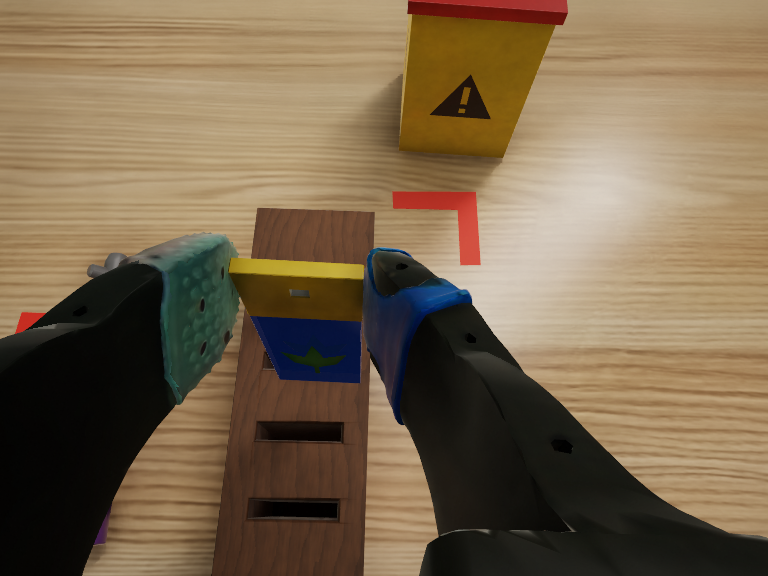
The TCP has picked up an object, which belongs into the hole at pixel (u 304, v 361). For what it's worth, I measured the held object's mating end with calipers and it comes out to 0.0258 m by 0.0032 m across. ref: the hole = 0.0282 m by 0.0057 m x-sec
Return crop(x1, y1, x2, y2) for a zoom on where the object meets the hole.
crop(210, 280, 430, 500)
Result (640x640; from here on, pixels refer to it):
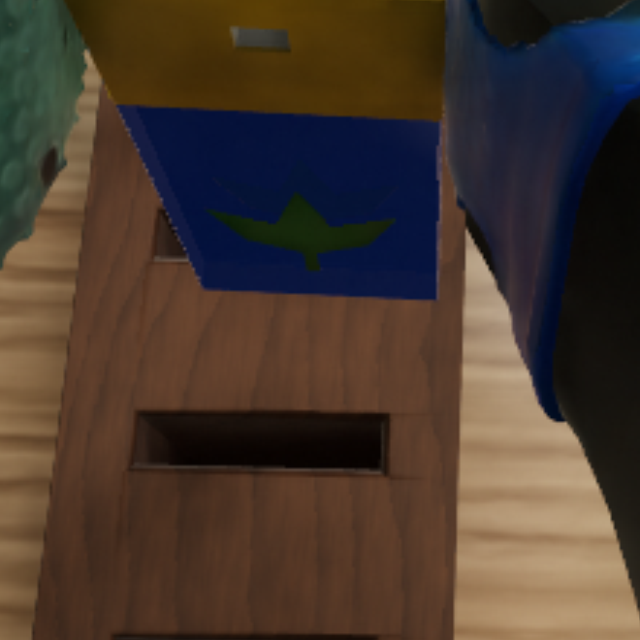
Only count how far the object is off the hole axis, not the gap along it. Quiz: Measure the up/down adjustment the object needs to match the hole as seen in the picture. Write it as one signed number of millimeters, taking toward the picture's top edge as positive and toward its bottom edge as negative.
+8.7 mm
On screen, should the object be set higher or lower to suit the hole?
higher
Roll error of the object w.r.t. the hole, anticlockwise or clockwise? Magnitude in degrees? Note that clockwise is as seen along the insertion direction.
1° clockwise
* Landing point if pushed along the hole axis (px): (330, 309)
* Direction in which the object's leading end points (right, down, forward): [-0.04, 0.42, 0.90]
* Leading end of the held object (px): (321, 281)
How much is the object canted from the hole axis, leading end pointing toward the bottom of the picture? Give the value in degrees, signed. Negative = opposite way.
3
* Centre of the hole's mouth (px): (274, 236)
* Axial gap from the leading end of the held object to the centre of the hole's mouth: 14.6 mm
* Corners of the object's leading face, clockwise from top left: (205, 261), (439, 273), (438, 301), (201, 290)
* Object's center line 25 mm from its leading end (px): (305, 209)
